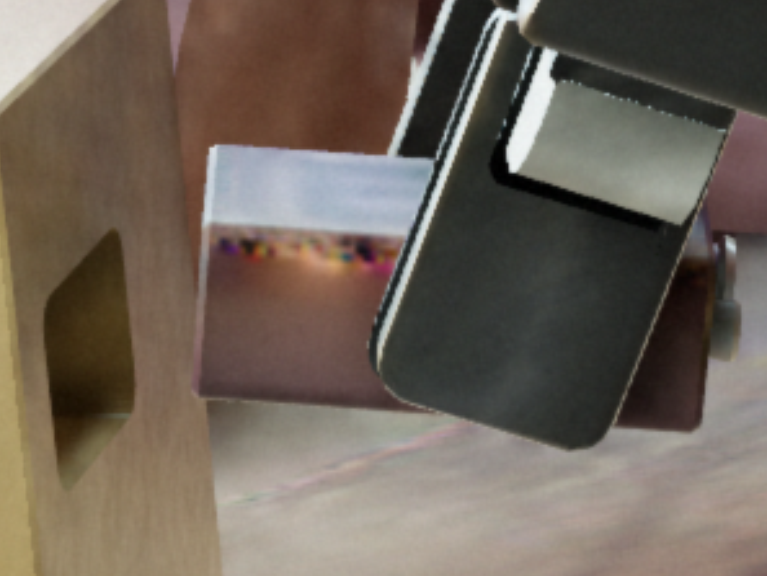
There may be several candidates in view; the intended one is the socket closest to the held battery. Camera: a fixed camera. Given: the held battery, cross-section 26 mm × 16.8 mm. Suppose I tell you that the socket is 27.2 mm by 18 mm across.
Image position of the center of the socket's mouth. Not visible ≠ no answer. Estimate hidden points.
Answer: (90, 357)
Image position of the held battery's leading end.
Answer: (200, 269)
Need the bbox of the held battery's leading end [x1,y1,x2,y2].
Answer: [189, 135, 210, 408]
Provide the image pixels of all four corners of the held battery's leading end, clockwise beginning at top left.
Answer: (210, 135), (199, 306), (189, 408), (202, 229)
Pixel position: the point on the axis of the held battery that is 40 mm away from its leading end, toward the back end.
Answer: (645, 300)
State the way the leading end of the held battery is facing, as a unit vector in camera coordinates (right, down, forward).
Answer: [-1.00, -0.07, 0.04]
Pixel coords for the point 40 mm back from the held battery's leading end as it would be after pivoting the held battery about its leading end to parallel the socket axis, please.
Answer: (640, 259)
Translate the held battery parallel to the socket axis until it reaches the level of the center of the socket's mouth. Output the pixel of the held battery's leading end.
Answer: (102, 271)
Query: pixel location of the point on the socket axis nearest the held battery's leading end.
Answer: (189, 356)
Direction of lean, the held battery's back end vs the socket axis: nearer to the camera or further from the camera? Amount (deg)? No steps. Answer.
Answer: Further, 14°
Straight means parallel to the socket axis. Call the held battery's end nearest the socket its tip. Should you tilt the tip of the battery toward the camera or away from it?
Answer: away
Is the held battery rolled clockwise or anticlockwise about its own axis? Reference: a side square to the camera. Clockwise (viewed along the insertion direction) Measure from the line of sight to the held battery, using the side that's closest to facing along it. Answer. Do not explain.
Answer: Anticlockwise
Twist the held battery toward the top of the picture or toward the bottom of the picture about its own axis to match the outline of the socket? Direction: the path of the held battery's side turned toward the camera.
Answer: Up
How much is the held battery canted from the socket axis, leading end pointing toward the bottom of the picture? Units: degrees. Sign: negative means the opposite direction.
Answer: -5
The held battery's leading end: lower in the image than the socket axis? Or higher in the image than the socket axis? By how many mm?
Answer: Higher, 7.8 mm
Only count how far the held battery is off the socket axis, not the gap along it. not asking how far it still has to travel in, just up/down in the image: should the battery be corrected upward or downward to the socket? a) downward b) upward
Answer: a
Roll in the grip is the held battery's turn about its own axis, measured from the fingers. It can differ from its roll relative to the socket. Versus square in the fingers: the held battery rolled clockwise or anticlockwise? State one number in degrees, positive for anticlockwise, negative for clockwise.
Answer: -4
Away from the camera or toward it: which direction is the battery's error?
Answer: Away from the camera.
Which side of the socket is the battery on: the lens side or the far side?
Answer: the far side
